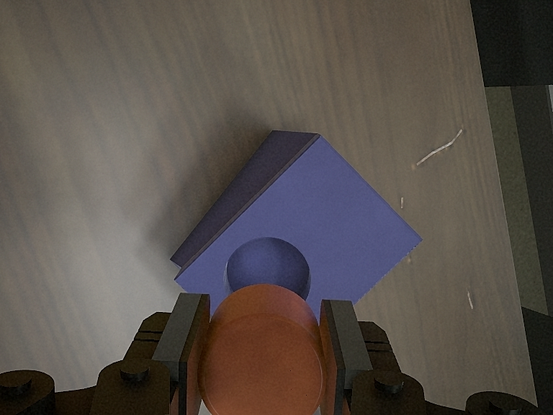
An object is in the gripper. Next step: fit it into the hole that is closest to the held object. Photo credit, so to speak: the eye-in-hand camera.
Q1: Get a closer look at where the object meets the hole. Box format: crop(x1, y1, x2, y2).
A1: crop(120, 115, 420, 415)
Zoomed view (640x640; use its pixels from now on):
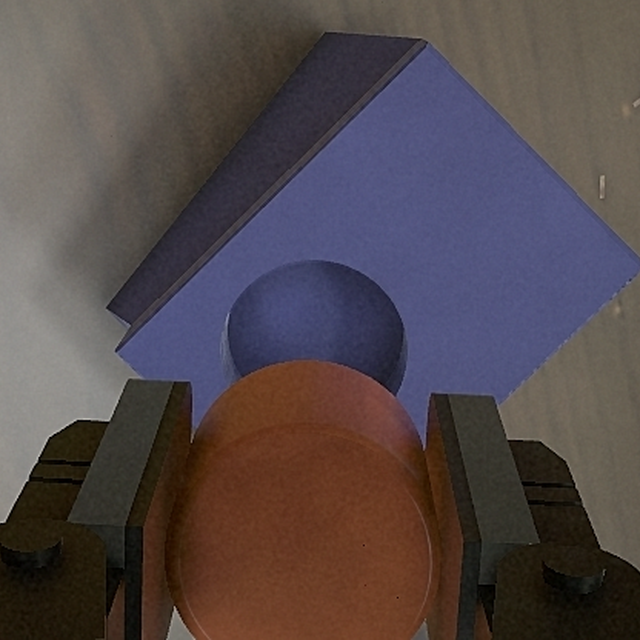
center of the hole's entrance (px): (313, 352)
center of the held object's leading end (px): (306, 476)
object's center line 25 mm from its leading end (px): (302, 565)
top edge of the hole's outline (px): (313, 259)
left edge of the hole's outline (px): (220, 352)
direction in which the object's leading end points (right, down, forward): [0.00, -0.15, 0.99]
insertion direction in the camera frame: [0.01, -0.14, 0.99]

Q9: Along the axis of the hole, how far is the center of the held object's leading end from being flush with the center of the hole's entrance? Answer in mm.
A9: Can't tell exactly from nearly end-on: roughly 67 to 92 mm. A side view would help.
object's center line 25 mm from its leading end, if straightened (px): (300, 562)
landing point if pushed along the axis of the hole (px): (319, 314)

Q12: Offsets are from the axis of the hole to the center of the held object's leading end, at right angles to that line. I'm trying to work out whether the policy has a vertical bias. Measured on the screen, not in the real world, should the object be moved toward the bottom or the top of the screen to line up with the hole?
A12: Bottom

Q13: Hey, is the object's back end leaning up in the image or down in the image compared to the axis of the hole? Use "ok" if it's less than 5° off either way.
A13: ok
